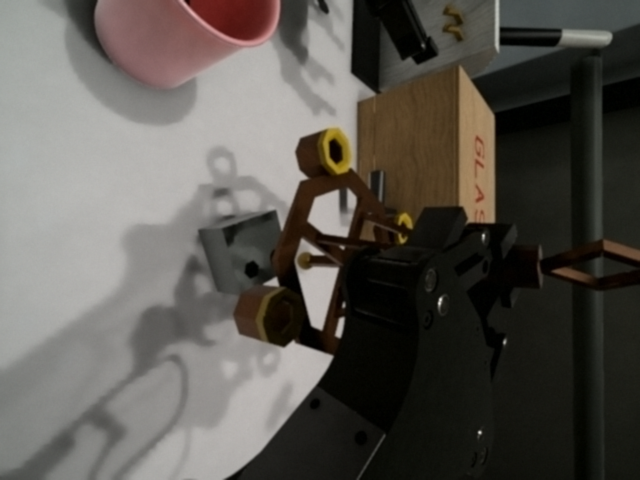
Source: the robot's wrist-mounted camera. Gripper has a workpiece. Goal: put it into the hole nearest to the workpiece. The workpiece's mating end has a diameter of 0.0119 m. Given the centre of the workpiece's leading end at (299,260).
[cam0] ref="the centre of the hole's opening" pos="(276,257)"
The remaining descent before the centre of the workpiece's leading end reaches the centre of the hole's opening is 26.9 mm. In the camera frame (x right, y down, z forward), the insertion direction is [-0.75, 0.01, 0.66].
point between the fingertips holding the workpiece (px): (495,253)
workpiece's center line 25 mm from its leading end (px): (328,261)
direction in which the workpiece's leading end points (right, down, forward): [-0.76, 0.03, 0.65]
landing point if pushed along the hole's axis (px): (273,259)
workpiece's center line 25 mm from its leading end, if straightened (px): (328,262)
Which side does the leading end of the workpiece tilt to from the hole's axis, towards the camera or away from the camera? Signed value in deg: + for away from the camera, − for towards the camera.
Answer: -1
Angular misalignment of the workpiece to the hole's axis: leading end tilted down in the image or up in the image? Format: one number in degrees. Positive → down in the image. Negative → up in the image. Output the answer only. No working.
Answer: 1
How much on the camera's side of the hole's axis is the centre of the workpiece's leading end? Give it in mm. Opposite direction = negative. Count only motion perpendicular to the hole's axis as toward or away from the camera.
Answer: 3.2
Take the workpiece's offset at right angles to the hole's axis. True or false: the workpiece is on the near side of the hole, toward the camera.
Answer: True
